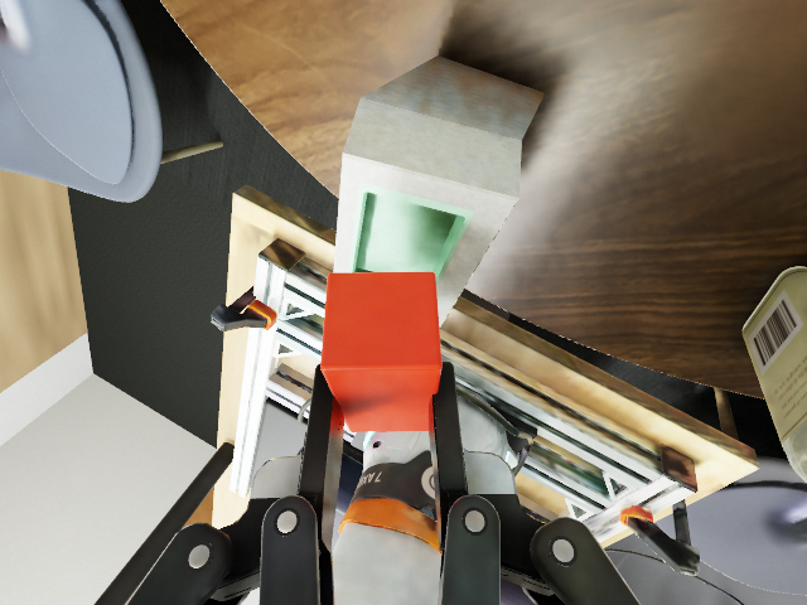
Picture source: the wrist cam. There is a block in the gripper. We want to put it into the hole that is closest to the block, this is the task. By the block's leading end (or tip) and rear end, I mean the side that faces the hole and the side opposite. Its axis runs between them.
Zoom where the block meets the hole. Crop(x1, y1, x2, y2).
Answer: crop(270, 100, 640, 470)
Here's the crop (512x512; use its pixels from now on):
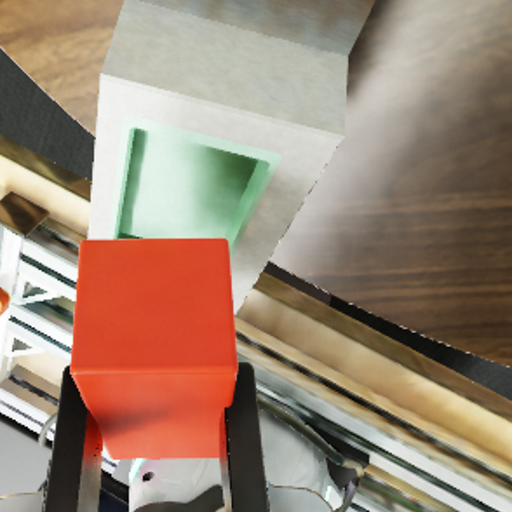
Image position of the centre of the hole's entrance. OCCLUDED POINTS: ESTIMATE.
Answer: (177, 222)
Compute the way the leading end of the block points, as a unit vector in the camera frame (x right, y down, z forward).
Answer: [-0.01, -0.86, 0.51]
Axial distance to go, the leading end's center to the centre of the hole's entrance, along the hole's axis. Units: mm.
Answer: 25 mm
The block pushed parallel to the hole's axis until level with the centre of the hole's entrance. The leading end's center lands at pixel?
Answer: (178, 222)
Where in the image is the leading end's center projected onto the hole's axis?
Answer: (160, 307)
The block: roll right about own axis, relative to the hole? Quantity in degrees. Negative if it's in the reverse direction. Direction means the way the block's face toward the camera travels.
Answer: -11
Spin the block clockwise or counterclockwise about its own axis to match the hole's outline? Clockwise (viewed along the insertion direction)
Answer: clockwise
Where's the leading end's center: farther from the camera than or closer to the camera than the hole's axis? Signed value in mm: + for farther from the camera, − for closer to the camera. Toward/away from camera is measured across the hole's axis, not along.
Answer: 0
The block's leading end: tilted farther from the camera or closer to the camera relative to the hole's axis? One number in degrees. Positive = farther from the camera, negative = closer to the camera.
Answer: 2
